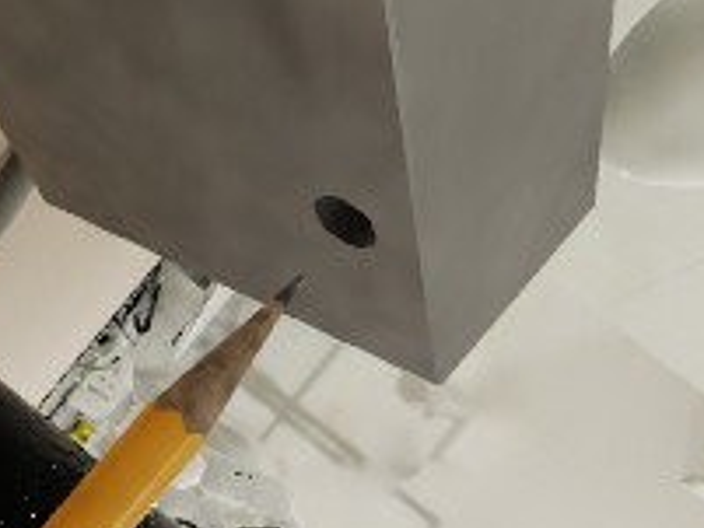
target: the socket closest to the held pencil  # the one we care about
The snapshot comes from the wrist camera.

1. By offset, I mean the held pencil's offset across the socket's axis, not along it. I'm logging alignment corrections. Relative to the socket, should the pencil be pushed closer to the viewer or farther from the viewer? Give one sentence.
It should be pushed farther from the viewer.
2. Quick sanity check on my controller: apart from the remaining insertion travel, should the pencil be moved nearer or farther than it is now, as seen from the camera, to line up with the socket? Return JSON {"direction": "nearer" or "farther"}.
{"direction": "farther"}
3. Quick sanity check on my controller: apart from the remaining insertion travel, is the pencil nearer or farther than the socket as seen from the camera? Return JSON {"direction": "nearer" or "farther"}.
{"direction": "nearer"}
